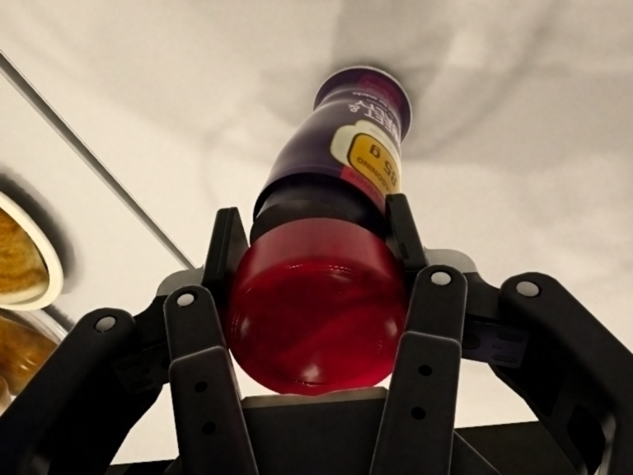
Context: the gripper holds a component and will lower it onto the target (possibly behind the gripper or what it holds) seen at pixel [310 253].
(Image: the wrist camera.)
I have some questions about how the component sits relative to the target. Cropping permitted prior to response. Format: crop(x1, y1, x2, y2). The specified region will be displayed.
crop(140, 140, 440, 440)
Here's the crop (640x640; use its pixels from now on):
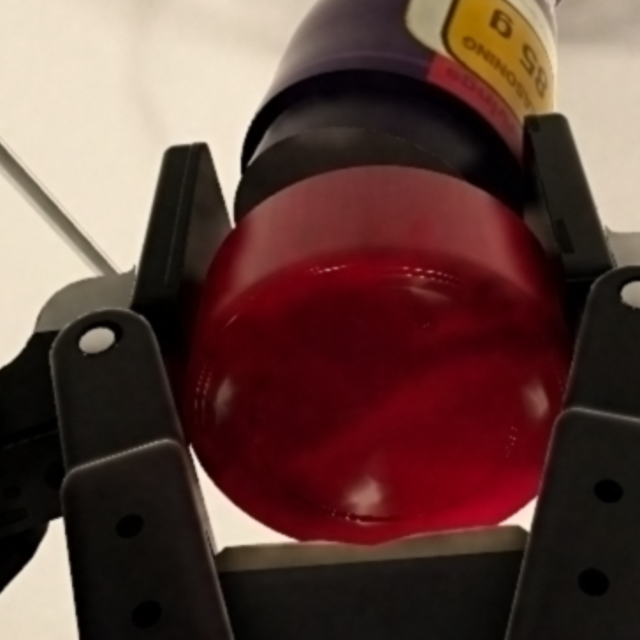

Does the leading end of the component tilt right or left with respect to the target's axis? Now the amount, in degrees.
left, 11 degrees

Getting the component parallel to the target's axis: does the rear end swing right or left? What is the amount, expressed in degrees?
left, 11 degrees

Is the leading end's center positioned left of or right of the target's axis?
right

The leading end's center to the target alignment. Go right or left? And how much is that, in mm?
left, 6.3 mm

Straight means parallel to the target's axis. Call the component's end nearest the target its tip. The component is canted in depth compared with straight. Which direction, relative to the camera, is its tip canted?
Away from the camera

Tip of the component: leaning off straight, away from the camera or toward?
Away
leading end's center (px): (380, 321)
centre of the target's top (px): (363, 241)
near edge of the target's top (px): (397, 136)
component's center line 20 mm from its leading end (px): (383, 419)
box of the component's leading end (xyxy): [201, 164, 559, 453]
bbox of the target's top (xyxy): [234, 129, 498, 336]
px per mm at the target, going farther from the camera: 4.7
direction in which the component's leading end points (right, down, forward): [-0.01, -0.50, 0.86]
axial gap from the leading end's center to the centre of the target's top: 15.6 mm
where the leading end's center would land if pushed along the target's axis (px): (403, 249)
